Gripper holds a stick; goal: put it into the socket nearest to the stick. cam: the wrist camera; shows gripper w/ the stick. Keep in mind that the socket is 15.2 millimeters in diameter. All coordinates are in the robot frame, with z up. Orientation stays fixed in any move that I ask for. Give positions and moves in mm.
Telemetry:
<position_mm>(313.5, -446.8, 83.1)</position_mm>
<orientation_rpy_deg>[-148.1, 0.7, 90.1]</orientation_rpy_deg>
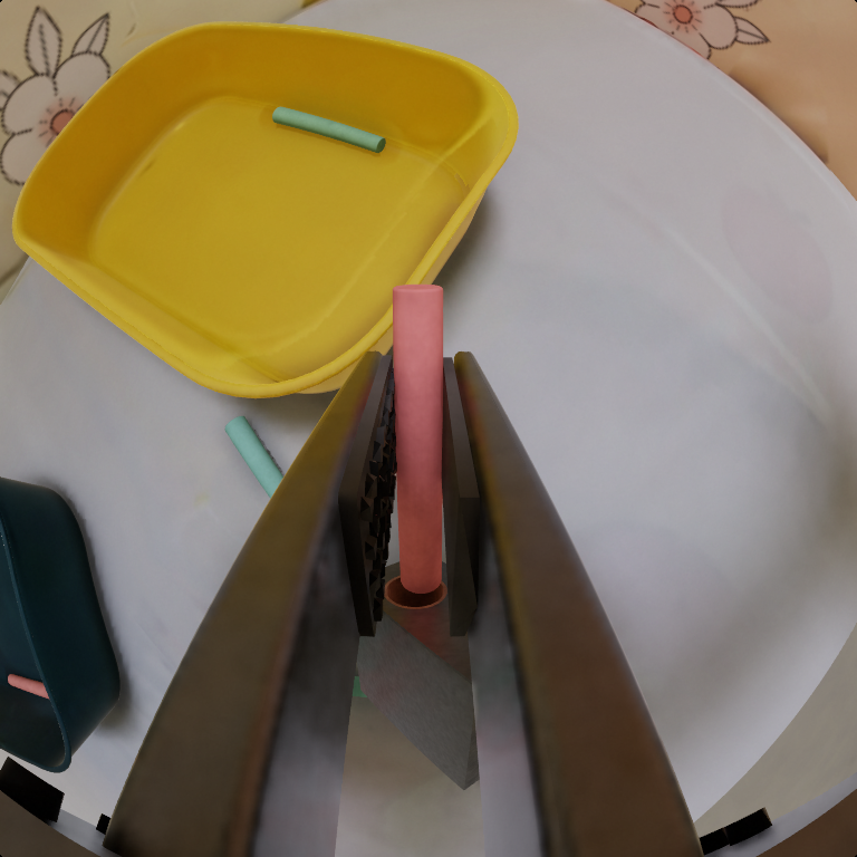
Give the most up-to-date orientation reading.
[-148.1, 0.7, 90.1]

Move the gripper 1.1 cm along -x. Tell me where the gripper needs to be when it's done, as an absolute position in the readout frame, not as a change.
(302.5, -446.8, 83.1)
